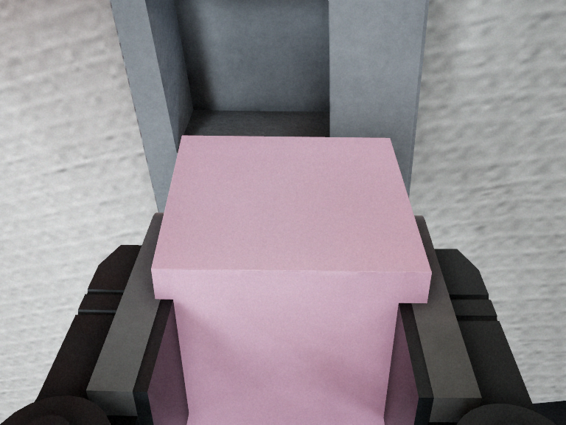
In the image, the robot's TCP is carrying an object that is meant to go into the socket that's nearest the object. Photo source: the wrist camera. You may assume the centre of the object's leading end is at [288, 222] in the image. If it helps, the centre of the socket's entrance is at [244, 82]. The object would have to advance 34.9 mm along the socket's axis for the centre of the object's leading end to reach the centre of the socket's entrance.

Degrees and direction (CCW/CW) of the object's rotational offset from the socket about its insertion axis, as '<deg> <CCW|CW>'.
2 CW

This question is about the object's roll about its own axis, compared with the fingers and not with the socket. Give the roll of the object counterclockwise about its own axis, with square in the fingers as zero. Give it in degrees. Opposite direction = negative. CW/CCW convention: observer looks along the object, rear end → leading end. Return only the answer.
1

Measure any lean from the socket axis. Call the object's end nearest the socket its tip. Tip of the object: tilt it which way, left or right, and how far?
2° to the right

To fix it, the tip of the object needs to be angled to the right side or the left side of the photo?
It needs to be angled to the right side.

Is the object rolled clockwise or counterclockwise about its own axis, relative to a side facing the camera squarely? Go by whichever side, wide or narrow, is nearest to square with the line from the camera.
Counterclockwise

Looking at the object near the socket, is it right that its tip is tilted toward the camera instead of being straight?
No

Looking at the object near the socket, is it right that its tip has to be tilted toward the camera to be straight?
Yes

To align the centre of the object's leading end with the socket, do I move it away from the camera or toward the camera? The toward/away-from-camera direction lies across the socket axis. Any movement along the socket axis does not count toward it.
Toward

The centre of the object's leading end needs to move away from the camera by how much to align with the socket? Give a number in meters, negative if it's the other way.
-0.0073
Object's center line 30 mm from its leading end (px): [284, 344]
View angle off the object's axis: 35°
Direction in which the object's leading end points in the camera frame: [0.02, -0.56, 0.83]
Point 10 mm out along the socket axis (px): [237, 105]
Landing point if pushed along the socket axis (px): [299, 123]
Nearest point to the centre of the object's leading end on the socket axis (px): [217, 176]
